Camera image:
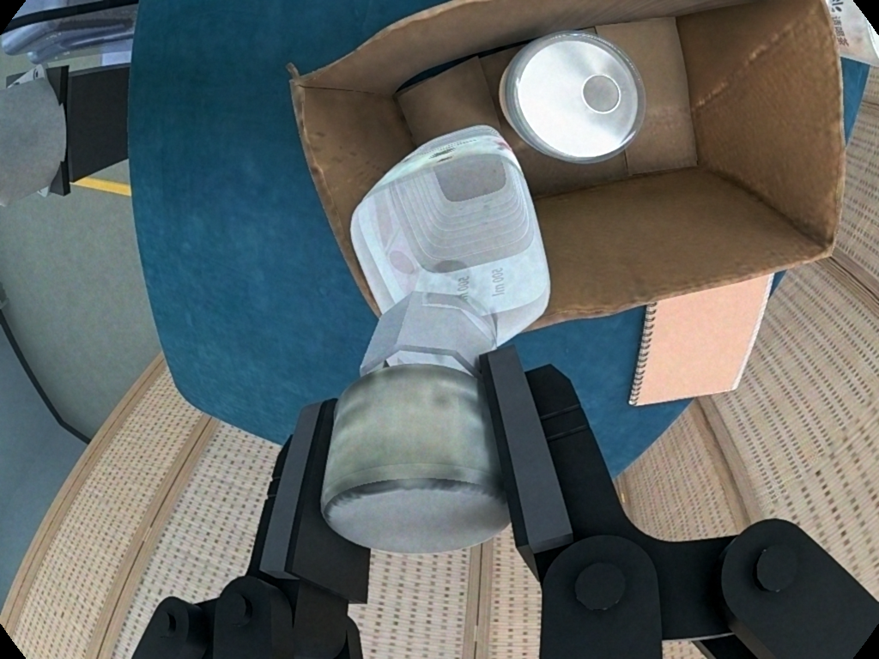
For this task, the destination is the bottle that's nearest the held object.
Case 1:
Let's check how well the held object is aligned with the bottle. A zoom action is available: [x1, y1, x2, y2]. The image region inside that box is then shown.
[270, 250, 600, 580]
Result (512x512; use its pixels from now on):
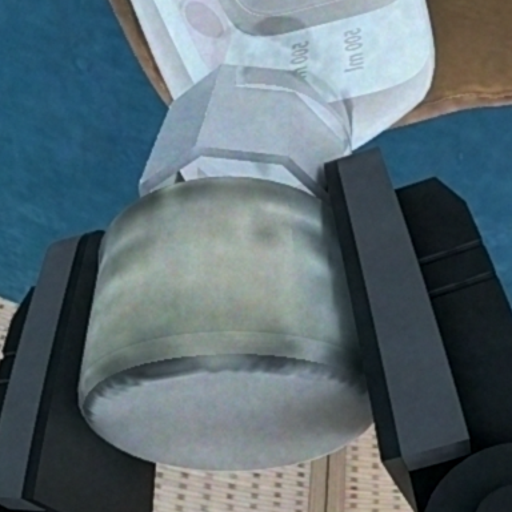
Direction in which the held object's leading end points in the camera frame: [-0.05, -0.59, 0.80]
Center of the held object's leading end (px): (229, 271)

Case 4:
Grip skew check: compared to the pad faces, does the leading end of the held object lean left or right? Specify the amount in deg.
0.2° left
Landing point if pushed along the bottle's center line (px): (233, 249)

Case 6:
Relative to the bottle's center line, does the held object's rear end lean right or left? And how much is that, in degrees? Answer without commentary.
8.3° right

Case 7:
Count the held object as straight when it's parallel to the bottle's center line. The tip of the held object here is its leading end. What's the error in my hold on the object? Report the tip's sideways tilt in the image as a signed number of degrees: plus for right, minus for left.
-8.3°
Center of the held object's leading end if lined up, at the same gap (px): (234, 249)

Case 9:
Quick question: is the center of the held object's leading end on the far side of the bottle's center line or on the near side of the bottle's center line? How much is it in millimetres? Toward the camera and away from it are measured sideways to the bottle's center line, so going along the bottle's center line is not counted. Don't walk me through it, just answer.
4.4 mm to the far side

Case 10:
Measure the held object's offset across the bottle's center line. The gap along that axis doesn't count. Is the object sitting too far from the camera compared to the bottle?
Yes
